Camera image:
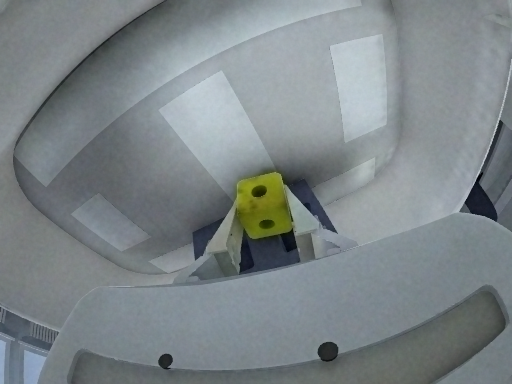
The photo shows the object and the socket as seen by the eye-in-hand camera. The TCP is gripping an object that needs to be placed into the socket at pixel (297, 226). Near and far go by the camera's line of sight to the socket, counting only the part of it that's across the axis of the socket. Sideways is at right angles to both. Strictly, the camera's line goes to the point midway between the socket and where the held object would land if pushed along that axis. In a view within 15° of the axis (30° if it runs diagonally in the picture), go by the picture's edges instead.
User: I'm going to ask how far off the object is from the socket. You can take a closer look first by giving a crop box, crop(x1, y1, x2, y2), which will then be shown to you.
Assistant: crop(170, 150, 340, 320)
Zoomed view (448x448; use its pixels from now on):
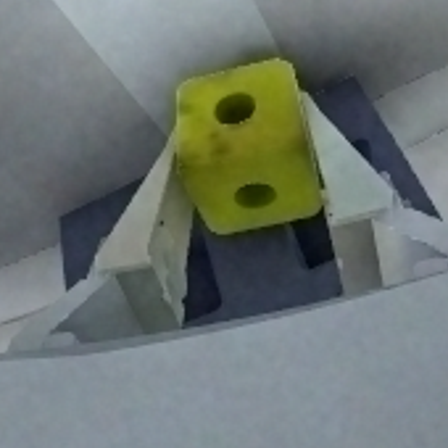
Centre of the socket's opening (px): [336, 201]
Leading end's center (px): [262, 182]
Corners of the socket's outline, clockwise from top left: [267, 182], [365, 135], [413, 220], [302, 273]
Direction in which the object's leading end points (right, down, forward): [0.26, 0.66, 0.70]
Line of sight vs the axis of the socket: 32°
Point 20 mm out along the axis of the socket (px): [320, 166]
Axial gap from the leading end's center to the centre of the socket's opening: 9.1 mm
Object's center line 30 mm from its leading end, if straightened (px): [227, 125]
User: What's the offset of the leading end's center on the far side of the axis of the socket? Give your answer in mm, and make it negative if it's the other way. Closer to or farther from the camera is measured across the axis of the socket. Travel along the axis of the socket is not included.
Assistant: 13.6
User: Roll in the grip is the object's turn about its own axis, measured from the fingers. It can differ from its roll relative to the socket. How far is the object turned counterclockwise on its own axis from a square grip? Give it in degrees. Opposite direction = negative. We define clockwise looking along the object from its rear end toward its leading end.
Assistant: -2
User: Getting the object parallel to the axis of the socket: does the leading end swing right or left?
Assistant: Right
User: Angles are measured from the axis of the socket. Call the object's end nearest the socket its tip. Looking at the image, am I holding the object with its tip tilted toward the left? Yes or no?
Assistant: Yes
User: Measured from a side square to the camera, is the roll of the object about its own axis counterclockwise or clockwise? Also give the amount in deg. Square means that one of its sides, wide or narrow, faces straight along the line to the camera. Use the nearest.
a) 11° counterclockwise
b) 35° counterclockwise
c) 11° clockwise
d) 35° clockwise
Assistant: c
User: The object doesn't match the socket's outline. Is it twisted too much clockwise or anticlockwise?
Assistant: clockwise
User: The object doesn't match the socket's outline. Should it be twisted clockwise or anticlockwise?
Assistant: anticlockwise
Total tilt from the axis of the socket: 7°
